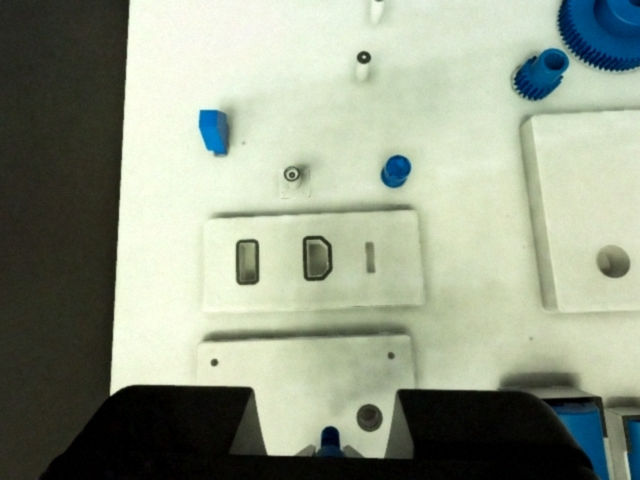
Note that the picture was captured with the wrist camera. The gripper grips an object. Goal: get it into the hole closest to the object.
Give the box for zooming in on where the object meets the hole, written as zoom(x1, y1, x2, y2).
zoom(260, 340, 400, 480)
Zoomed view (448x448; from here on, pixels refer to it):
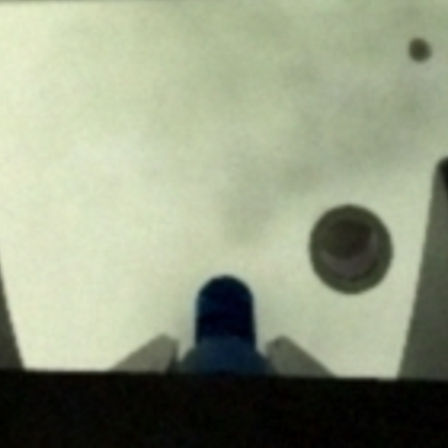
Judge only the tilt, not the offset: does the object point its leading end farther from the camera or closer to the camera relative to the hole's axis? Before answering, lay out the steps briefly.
Leading end at (225, 302)
10 mm back along its center line: (223, 341)
If it were straight, that would be at (225, 330)
The difference has a component of 10.8 px farther from the camera
At about 8.04 px/mm, that's 10.8 / 8.04 = 1.3 mm
Its back end leans asin(1.3 / 10) = 7° that way, so its leading end points closer to the camera
So: closer
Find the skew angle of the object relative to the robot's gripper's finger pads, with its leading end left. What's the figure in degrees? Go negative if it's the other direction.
0
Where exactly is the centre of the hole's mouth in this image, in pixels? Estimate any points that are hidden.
(350, 249)
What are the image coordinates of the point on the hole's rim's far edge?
(356, 279)
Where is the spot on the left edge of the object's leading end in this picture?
(196, 307)
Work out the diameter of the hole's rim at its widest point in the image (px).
61
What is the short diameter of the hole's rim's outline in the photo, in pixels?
57
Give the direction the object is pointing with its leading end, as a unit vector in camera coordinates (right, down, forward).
[0.04, 0.02, 1.00]
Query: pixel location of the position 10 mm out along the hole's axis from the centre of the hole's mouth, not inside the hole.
(358, 271)
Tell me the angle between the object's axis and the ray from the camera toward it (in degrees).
27
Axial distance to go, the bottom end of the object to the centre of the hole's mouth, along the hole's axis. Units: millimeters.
13.9 mm
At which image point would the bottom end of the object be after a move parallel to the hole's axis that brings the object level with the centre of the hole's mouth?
(224, 269)
